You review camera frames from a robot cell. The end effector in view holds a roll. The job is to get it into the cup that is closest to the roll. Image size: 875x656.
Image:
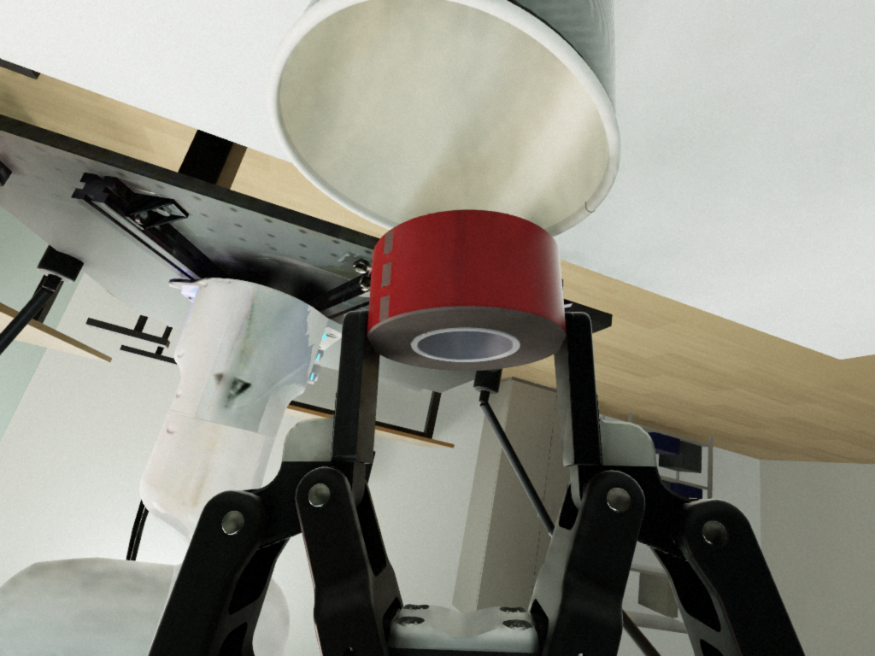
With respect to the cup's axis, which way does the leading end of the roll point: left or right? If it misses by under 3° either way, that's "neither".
Left
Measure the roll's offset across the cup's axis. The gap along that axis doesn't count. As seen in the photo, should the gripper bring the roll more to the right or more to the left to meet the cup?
It should bring it more to the left.
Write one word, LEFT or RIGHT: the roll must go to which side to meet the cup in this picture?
LEFT
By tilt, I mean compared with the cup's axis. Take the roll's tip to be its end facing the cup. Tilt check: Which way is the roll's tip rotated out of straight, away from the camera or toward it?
The tip is rotated 3° away from the camera.
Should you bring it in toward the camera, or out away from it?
In toward the camera
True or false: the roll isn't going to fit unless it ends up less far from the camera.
True
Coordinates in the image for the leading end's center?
[464, 262]
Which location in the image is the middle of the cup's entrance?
[438, 160]
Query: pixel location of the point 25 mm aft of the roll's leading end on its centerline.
[464, 344]
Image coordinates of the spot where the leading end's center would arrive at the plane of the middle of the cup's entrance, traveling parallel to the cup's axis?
[474, 211]
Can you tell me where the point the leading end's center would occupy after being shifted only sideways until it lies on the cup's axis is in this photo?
[424, 217]
